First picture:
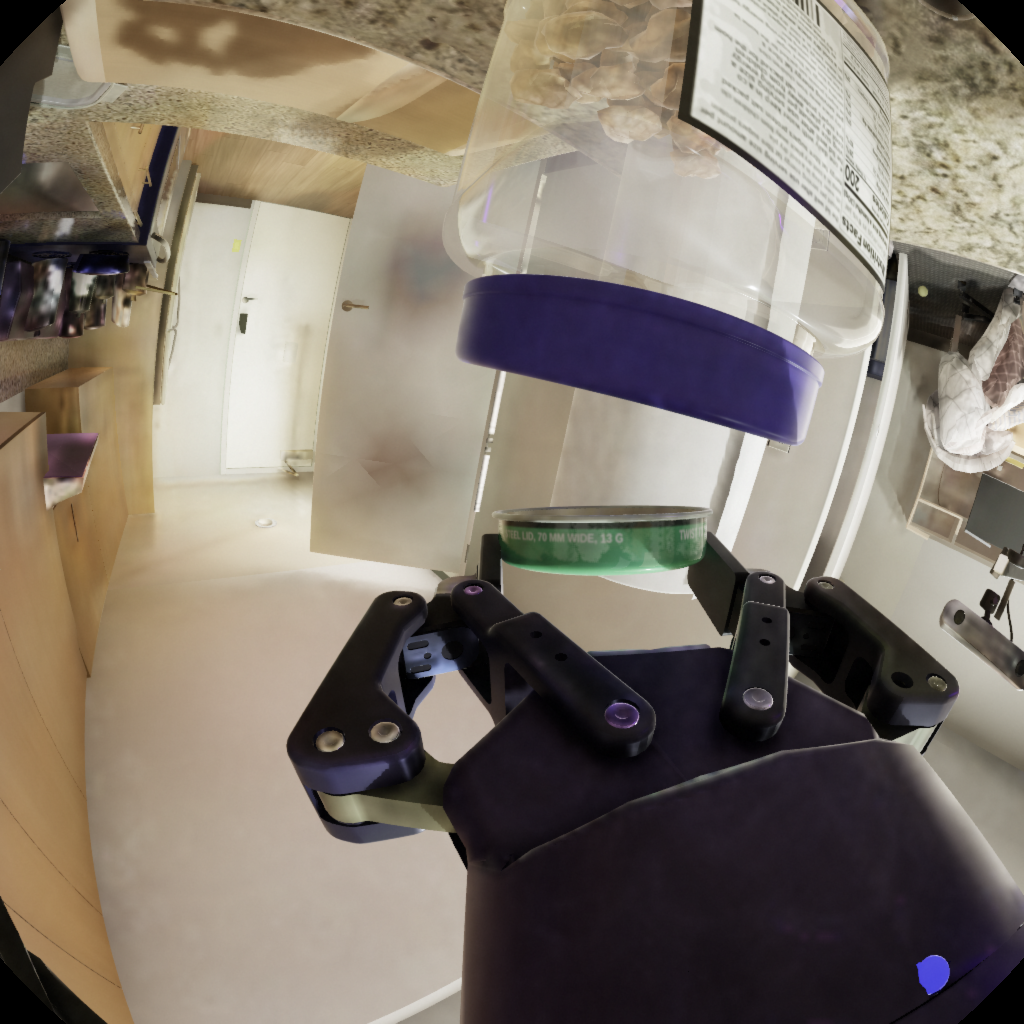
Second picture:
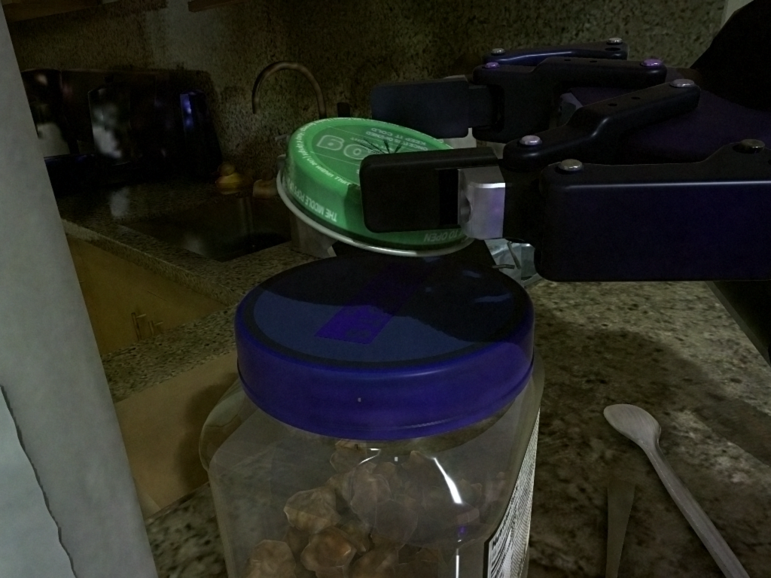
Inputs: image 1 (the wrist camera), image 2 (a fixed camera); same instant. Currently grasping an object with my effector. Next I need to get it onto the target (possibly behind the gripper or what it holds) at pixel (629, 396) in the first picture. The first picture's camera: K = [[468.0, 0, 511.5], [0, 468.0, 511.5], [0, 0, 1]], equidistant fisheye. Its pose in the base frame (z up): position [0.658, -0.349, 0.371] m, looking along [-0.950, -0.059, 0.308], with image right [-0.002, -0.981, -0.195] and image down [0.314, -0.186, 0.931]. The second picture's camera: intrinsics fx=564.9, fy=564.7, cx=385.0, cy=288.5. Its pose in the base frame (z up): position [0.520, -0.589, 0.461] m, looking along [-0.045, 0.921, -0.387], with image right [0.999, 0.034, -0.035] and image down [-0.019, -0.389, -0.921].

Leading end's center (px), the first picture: (602, 509)
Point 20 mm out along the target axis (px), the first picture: (615, 455)
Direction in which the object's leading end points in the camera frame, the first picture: [-0.02, -1.00, -0.04]
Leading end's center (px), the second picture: (380, 198)
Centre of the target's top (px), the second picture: (383, 296)
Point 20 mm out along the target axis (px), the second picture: (381, 248)
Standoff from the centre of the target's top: 39 mm
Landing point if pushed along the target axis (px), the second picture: (384, 297)
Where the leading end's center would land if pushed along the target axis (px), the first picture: (630, 396)
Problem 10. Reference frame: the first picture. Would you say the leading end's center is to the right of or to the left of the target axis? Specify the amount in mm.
0 mm
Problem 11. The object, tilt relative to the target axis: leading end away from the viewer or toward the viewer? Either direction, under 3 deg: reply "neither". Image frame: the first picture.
Away
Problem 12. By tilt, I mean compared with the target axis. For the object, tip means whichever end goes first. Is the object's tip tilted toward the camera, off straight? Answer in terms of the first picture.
No.
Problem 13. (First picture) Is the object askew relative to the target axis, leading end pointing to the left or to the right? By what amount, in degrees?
15.8 deg left
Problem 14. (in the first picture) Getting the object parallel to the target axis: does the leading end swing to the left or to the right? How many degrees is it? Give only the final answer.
15.8 deg right
